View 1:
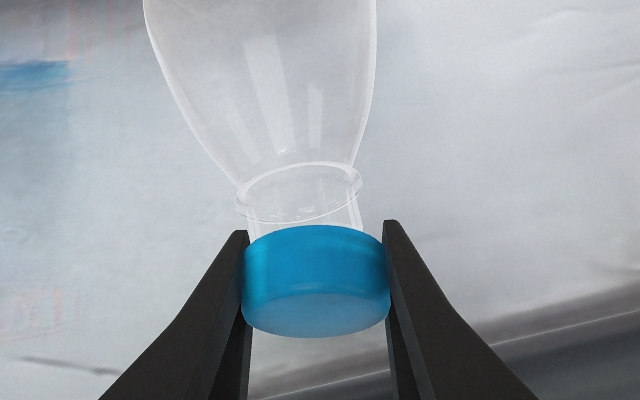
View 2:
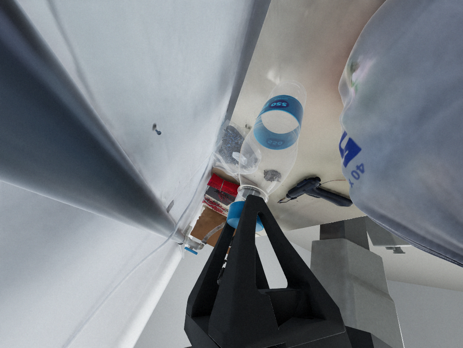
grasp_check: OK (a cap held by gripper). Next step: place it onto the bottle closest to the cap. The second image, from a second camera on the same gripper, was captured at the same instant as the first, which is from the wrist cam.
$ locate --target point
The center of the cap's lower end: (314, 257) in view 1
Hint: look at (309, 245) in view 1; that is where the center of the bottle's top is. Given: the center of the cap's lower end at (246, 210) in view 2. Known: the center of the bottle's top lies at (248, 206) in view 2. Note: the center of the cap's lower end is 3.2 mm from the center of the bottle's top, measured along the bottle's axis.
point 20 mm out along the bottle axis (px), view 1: (326, 331)
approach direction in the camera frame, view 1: [-0.20, -0.90, 0.40]
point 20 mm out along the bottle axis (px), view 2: (240, 227)
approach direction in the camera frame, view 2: [0.39, -0.75, 0.53]
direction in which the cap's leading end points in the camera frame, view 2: [0.21, -0.75, 0.63]
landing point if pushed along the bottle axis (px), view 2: (248, 206)
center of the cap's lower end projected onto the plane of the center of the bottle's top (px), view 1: (311, 244)

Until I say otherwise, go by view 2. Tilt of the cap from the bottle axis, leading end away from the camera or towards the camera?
away

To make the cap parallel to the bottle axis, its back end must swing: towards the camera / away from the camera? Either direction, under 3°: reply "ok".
away

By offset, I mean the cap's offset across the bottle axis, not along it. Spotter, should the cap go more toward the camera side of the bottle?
Yes

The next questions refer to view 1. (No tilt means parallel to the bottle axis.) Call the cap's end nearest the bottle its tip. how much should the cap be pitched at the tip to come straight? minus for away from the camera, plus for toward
+8°

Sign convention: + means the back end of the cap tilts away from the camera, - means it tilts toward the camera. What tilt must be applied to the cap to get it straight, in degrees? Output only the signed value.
+8

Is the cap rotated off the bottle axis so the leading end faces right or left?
right
